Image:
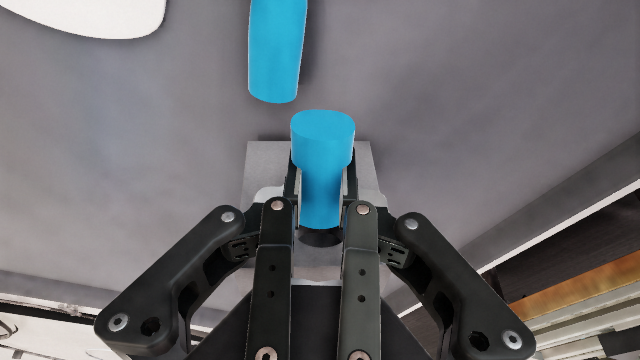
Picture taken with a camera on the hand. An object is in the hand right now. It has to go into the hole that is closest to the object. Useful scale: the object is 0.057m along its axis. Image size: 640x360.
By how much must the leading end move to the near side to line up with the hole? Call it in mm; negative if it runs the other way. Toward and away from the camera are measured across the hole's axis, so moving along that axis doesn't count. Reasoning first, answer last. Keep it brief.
Leading end at [319, 211], hole at [321, 228]
Gap along the axis ≈ 11.6 mm
Pushed straight in, it lands at [318, 223]
Its miss has a component of 4.7 px to the far side
Scale that way ≈ 1.49 px/mm
Offset = 4.7 / 1.49 = 3.2 mm
Answer: +3.2
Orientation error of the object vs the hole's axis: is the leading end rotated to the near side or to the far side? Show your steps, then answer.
If it were straight, the object would be seen about 35° from end-on
It's seen about 41° from end-on
Its tail end leans 41 - 35 = 6° to the far side, so its leading end points to the near side
Answer: near side
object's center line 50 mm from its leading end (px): [325, 138]
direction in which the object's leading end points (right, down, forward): [-0.06, 0.72, 0.69]
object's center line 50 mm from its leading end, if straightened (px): [324, 146]
